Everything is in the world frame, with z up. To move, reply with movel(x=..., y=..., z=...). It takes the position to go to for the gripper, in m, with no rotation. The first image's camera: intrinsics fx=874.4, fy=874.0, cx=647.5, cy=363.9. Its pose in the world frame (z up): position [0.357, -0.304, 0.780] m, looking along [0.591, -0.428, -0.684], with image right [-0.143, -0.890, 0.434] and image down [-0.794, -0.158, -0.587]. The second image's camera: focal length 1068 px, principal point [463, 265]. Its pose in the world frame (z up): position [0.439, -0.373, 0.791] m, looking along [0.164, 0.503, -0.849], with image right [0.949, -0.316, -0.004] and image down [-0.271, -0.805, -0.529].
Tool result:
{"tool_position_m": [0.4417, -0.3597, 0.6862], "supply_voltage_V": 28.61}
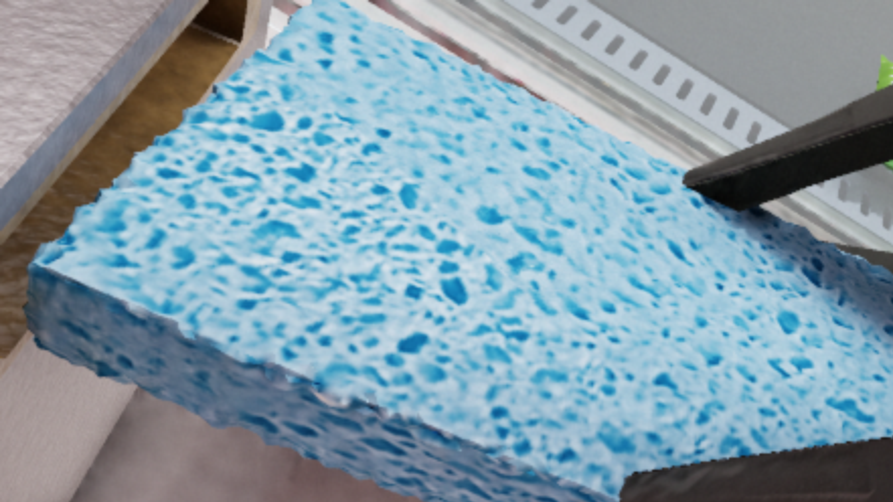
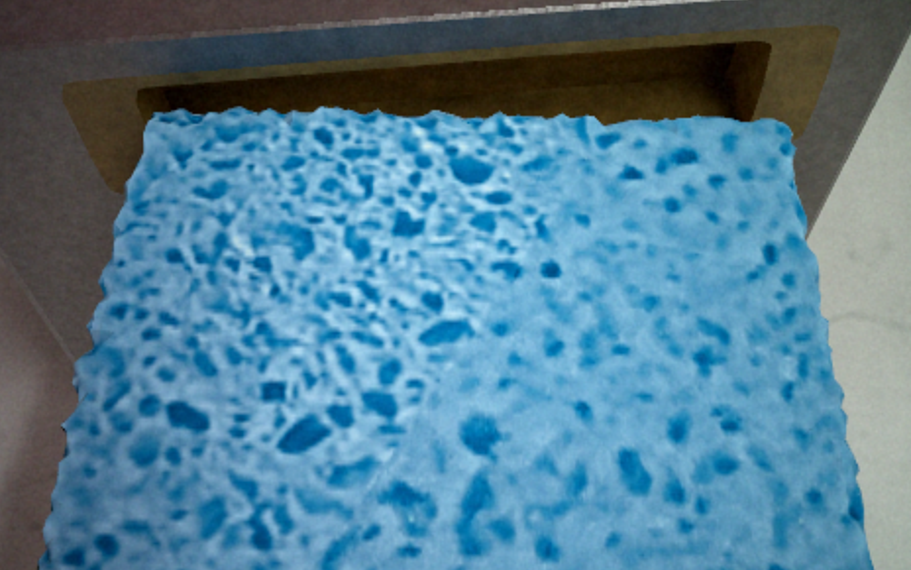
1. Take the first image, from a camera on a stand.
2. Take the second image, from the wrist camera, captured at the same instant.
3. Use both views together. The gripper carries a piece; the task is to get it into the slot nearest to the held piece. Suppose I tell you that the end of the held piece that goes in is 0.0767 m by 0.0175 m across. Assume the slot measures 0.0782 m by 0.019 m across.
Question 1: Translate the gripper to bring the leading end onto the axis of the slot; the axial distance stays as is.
movel(x=0.4412, y=-0.3596, z=0.6861)
